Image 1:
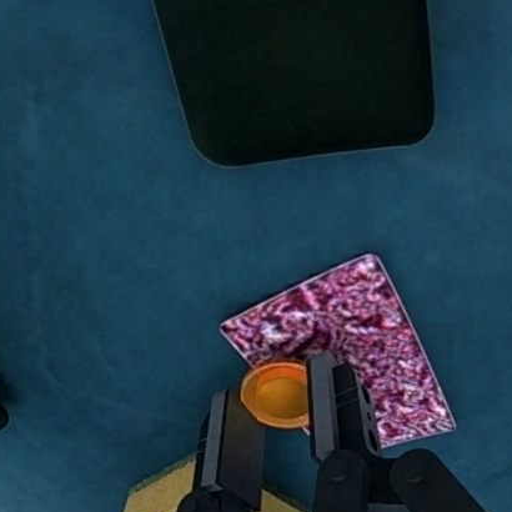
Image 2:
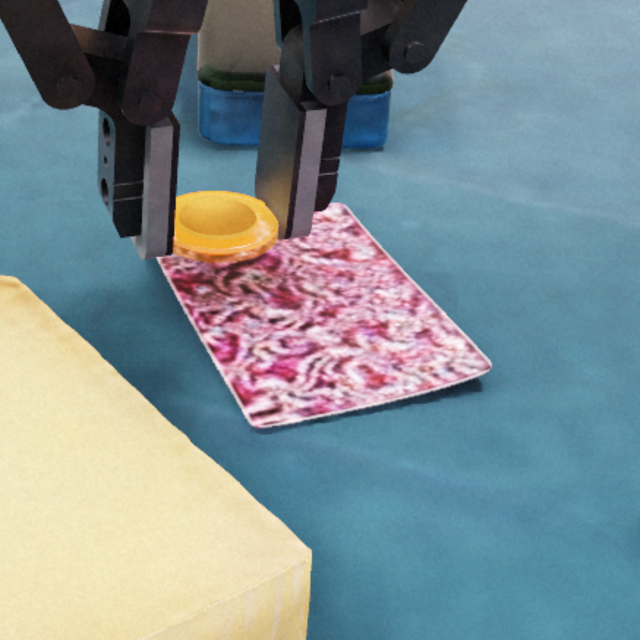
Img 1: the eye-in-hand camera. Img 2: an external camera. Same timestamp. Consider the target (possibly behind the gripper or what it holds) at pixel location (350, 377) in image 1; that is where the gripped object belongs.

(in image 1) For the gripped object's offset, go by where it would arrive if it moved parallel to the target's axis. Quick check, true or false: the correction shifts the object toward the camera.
False

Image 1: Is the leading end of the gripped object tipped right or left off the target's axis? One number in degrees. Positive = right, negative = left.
-1

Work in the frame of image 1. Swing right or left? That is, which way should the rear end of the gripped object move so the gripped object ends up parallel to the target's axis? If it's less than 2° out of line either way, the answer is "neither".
neither
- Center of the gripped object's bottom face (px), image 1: (286, 388)
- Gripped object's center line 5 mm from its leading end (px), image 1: (285, 399)
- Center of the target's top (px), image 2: (303, 301)
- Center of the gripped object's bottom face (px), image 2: (216, 235)
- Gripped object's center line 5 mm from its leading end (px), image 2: (217, 217)
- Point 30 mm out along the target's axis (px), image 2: (308, 188)
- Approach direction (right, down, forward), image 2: [-0.03, 0.91, 0.41]
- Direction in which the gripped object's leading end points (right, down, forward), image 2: [-0.04, 0.91, 0.41]
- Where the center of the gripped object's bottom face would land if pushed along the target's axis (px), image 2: (215, 280)
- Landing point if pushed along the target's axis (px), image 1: (288, 364)
